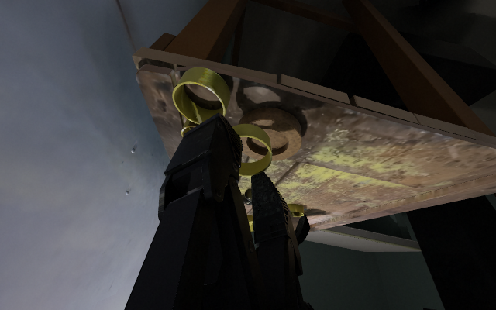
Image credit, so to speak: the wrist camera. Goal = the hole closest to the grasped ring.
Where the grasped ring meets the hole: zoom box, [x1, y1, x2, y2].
[160, 40, 300, 180]
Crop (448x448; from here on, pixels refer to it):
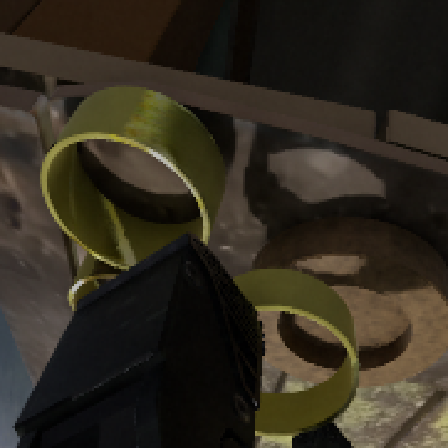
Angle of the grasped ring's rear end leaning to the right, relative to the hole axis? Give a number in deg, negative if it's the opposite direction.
3.9
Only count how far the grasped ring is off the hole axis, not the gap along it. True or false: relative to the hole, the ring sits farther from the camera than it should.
False
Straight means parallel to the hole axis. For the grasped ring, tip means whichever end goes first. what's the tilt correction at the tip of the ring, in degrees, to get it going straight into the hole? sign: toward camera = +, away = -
+17.1°
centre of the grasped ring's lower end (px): [278, 338]
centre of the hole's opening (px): [343, 333]
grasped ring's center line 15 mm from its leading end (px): [275, 367]
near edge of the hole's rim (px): [353, 286]
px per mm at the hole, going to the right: 2.6
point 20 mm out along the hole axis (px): [339, 376]
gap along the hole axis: 22.5 mm
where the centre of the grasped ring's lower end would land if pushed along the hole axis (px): [287, 287]
